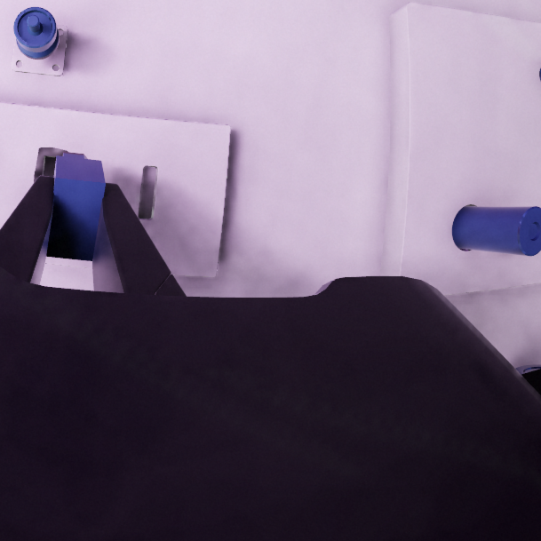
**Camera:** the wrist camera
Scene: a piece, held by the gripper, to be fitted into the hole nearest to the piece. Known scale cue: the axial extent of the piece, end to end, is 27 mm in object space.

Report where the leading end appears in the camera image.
(73, 180)

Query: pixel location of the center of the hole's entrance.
(56, 185)

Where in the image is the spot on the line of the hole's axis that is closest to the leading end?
(53, 186)

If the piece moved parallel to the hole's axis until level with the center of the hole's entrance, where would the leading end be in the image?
(73, 180)

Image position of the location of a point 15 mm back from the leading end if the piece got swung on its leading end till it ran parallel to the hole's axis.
(73, 181)

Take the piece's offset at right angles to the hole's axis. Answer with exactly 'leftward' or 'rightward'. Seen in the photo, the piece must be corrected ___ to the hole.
leftward

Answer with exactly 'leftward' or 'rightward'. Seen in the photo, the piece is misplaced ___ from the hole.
rightward

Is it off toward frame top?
Yes

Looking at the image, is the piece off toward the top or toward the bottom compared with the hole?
It's off toward the top of the image.

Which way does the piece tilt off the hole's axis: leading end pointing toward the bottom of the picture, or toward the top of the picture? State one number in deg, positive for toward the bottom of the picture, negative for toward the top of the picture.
-21

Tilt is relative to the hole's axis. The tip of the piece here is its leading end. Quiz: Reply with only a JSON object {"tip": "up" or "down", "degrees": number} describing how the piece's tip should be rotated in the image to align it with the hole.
{"tip": "down", "degrees": 21}
